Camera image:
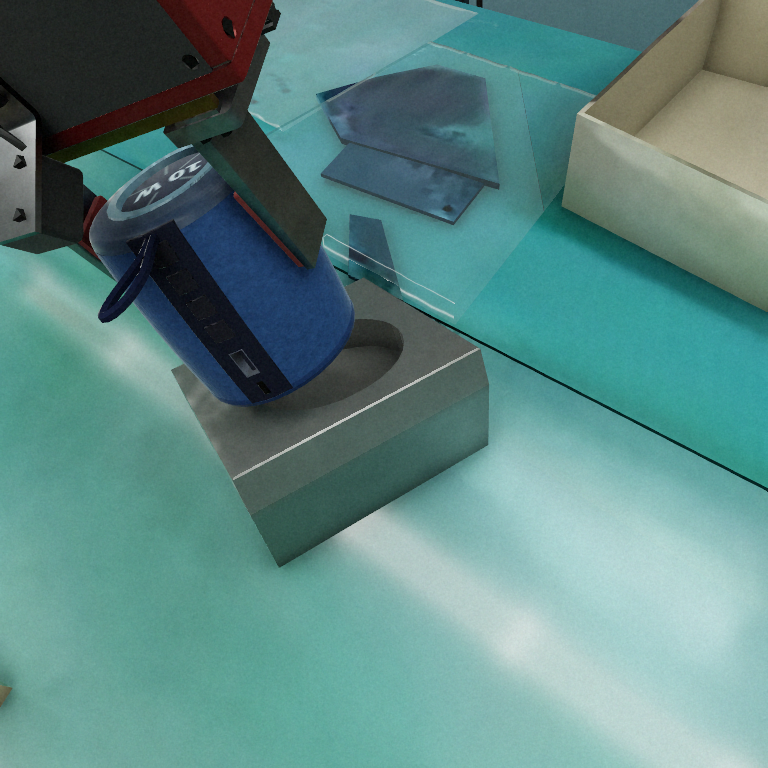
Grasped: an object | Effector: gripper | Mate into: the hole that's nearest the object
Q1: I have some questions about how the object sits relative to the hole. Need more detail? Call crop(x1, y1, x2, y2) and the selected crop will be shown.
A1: crop(20, 90, 490, 560)
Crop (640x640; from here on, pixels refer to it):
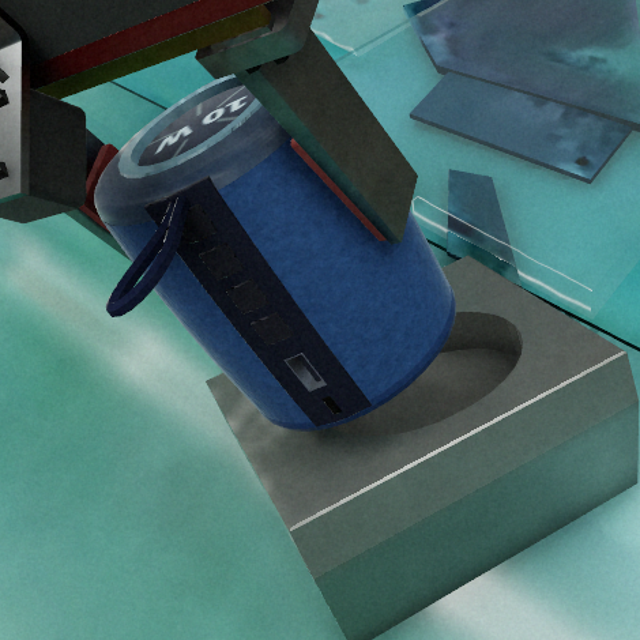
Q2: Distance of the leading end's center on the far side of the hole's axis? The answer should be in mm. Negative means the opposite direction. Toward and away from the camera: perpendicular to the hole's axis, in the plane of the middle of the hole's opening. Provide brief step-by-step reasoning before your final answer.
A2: Leading end at (357,349), hole at (417,369)
Gap along the axis ≈ 19.7 mm
Pushed straight in, it lands at (377,397)
Its miss has a component of 12.1 px closer to the camera
Scale that way ≈ 1.37 px/mm
Offset = 12.1 / 1.37 = 8.8 mm
Answer: -8.8
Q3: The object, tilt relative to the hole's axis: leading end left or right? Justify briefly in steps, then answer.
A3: Leading end at (357,349)
50 mm back along its center line: (274,230)
If it were straight, that would be at (300,211)
The difference has a component of 30.7 px left
At about 3.34 px/mm, that's 30.7 / 3.34 = 9.2 mm
Its tail end leans asin(9.2 / 50) = 11° that way, so its leading end points right
Answer: right
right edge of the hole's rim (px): (519,329)
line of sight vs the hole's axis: 62 degrees
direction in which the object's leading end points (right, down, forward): [0.41, 0.68, 0.60]
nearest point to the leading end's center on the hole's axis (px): (399,321)
